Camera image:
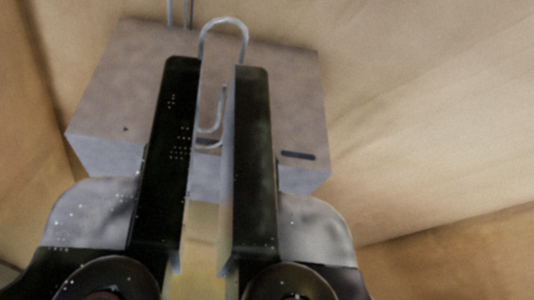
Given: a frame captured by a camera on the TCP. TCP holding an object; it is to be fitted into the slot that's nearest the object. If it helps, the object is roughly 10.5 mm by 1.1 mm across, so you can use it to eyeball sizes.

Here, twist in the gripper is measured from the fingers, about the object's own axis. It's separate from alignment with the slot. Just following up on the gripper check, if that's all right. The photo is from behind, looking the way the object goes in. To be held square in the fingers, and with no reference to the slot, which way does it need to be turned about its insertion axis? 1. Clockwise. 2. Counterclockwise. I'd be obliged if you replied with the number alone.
1
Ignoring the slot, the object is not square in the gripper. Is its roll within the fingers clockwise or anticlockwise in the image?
Anticlockwise
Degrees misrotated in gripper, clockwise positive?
-8°
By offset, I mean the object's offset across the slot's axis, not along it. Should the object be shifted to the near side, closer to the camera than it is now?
No
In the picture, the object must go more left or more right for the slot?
More right
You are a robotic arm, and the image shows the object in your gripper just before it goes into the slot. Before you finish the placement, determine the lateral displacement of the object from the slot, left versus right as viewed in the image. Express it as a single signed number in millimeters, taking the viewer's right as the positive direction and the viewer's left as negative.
-1.9 mm
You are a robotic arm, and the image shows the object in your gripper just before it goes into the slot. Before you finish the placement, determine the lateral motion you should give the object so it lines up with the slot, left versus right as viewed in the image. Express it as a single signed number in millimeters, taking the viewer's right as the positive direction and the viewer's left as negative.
+1.9 mm
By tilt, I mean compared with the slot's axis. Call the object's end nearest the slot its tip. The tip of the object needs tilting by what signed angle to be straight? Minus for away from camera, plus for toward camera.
+2°
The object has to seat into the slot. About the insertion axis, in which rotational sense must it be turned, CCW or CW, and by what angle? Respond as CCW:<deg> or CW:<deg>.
CW:12
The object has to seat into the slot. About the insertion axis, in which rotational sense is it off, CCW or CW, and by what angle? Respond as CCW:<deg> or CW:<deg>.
CCW:12
